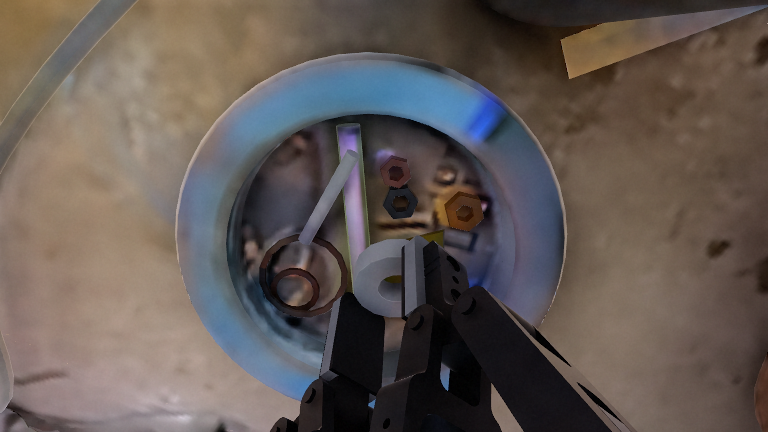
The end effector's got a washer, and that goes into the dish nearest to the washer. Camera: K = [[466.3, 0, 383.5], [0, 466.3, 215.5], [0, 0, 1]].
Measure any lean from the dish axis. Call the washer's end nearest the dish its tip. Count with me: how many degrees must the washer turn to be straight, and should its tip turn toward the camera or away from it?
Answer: 17 degrees, away from the camera.

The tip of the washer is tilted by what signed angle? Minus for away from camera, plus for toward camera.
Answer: +17°

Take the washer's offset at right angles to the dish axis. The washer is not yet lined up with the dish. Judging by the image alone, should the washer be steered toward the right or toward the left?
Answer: Toward the left

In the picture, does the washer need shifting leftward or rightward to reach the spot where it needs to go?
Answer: It needs shifting leftward.

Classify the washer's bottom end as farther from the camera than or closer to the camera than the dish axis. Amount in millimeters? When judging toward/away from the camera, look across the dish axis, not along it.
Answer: 1 mm closer

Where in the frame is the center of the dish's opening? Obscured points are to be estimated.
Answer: [372, 260]

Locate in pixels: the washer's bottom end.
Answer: [396, 271]

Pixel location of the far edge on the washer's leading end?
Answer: [393, 300]

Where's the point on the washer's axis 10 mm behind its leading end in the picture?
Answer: [396, 289]

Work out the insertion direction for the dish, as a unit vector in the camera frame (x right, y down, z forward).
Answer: [0.02, -0.34, 0.94]

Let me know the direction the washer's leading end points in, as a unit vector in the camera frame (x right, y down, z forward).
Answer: [-0.01, -0.60, 0.80]

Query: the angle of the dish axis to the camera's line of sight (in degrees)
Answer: 26

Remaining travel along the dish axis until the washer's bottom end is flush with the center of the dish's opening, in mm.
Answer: 10 mm

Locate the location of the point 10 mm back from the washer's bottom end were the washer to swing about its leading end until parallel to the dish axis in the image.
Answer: [396, 282]

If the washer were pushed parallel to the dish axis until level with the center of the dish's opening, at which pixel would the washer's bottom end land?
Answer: [395, 260]
